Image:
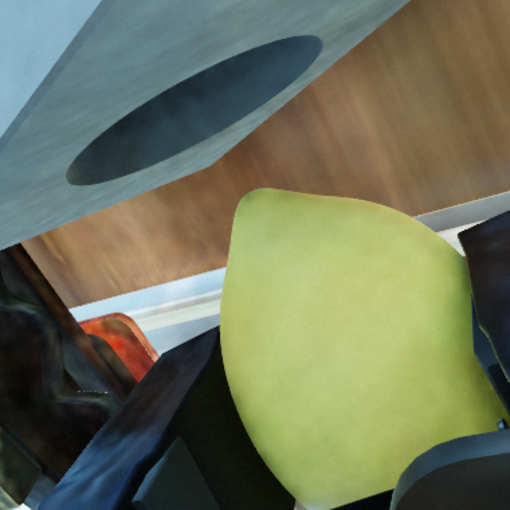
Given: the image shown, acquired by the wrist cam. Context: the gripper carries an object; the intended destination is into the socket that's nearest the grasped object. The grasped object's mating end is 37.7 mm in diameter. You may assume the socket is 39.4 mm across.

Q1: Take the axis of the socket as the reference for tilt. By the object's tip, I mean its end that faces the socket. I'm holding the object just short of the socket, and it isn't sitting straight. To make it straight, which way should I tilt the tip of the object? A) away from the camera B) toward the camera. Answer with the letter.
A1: A

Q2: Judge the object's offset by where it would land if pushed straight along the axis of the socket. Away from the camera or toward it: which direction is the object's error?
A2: Away from the camera.

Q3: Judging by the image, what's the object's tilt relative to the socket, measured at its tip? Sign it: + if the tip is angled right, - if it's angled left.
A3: -7°

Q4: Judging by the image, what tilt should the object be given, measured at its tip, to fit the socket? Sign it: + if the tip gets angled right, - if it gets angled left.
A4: 7°

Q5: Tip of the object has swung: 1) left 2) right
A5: 1
